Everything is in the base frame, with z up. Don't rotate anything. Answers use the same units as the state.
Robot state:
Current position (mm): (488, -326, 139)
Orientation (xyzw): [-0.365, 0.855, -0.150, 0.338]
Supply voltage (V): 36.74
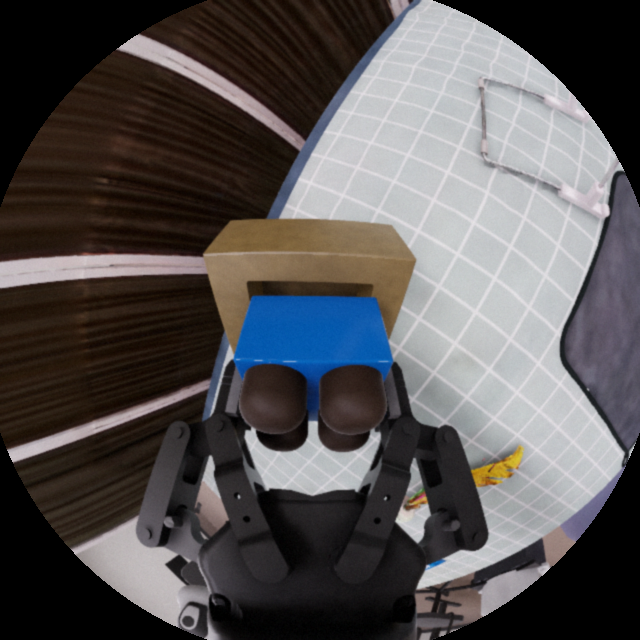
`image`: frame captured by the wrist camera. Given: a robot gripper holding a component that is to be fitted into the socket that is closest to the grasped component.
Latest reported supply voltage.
36.74 V
